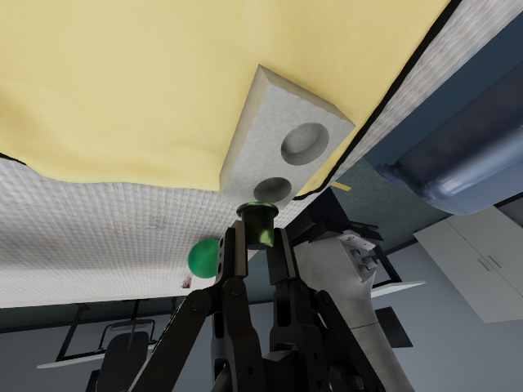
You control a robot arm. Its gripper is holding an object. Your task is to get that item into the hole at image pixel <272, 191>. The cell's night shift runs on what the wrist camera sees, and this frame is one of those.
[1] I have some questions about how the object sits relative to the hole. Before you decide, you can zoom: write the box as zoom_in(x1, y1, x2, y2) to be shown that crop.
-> zoom_in(200, 120, 350, 270)
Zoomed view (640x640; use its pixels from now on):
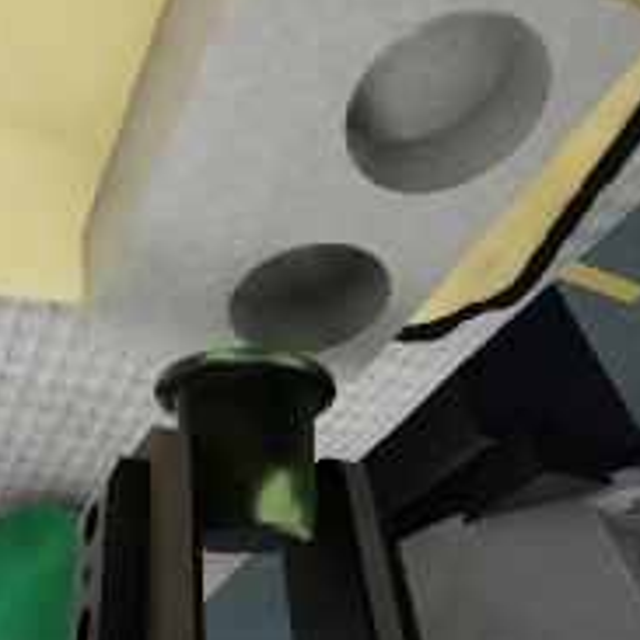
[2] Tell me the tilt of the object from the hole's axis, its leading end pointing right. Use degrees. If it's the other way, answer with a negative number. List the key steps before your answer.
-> Leading end at (245, 389)
20 mm back along its center line: (246, 491)
If it were straight, that would be at (262, 483)
The difference has a component of 19.1 px left
At about 5.73 px/mm, that's 19.1 / 5.73 = 3.3 mm
Its tail end leans asin(3.3 / 20) = 9° that way, so its leading end points right
So: 9
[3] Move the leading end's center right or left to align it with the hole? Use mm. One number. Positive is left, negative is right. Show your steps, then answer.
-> Leading end at (245, 389), hole at (310, 303)
Gap along the axis ≈ 24.3 mm
Pushed straight in, it lands at (228, 295)
Its miss has a component of 77.8 px left
Scale that way ≈ 4.64 px/mm
Offset = 77.8 / 4.64 = 16.8 mm
So: -16.8
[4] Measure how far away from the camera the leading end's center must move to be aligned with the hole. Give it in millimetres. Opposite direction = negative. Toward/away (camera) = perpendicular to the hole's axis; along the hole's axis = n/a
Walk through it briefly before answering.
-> Leading end at (245, 389), hole at (310, 303)
Gap along the axis ≈ 24.3 mm
Pushed straight in, it lands at (228, 295)
Its miss has a component of 25.9 px toward the camera
Scale that way ≈ 3.01 px/mm
Offset = 25.9 / 3.01 = 8.6 mm
So: 8.6
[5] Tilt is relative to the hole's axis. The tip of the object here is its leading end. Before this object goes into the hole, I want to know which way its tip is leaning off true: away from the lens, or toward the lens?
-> Toward the lens
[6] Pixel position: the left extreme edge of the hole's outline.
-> (229, 322)
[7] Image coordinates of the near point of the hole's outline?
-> (300, 246)
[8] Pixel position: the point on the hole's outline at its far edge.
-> (318, 351)
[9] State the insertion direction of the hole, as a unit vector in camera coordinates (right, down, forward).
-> [-0.16, -0.76, 0.63]
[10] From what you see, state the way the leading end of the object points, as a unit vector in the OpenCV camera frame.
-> [-0.02, -0.86, 0.51]
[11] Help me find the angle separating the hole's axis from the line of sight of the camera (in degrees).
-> 50°
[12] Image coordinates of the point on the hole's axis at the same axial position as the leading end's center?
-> (335, 393)
